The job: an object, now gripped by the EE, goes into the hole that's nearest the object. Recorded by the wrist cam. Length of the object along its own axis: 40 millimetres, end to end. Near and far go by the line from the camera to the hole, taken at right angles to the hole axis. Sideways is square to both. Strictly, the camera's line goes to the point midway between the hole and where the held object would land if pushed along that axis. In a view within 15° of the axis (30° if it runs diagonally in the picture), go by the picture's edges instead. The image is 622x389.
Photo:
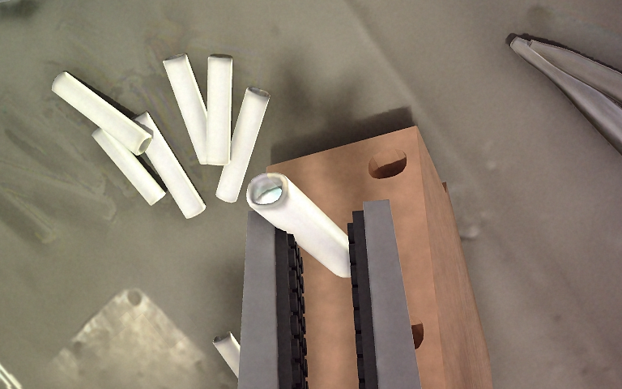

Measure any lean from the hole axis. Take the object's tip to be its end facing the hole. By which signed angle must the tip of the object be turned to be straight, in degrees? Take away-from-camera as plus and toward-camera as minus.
-13.2°
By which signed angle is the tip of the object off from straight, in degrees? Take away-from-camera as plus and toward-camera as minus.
+13.2°
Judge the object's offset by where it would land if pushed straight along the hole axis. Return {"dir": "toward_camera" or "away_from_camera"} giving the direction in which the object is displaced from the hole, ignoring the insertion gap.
{"dir": "away_from_camera"}
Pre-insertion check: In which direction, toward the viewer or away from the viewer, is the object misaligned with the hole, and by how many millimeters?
Away from the viewer, 4.0 mm
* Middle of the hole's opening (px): (400, 334)
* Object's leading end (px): (349, 263)
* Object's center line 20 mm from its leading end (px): (313, 231)
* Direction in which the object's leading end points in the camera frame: [0.37, 0.37, 0.85]
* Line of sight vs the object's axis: 25.8 degrees
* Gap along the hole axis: 26.7 mm
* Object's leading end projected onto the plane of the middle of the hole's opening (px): (390, 323)
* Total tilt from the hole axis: 14.7 degrees
